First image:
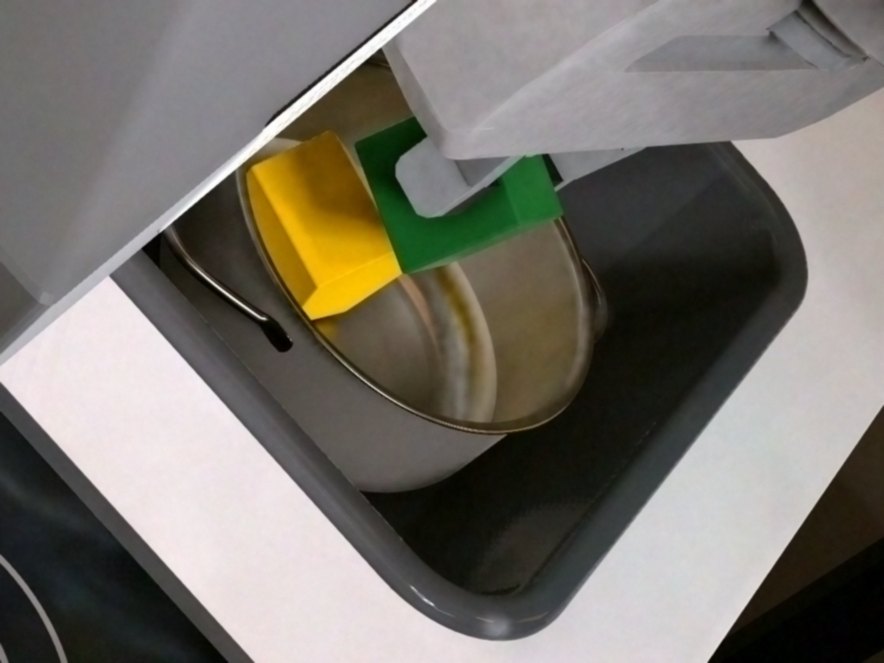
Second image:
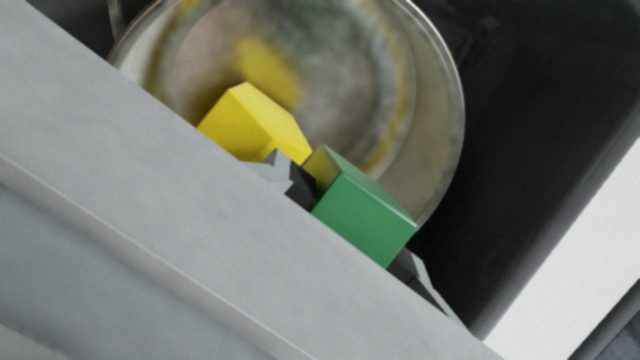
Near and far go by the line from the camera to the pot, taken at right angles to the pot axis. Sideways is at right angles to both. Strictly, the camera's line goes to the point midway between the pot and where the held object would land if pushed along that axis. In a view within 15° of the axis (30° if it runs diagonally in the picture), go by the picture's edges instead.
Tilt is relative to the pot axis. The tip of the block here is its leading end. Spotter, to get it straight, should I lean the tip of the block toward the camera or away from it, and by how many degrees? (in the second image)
Toward the camera, 17°
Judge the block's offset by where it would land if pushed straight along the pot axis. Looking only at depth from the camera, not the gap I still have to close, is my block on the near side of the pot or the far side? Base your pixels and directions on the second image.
It's on the far side.
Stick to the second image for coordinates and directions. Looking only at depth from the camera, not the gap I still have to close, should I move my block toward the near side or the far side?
Toward the near side.
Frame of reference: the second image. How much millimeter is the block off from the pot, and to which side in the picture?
6.2 mm to the right
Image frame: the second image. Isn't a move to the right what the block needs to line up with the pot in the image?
No
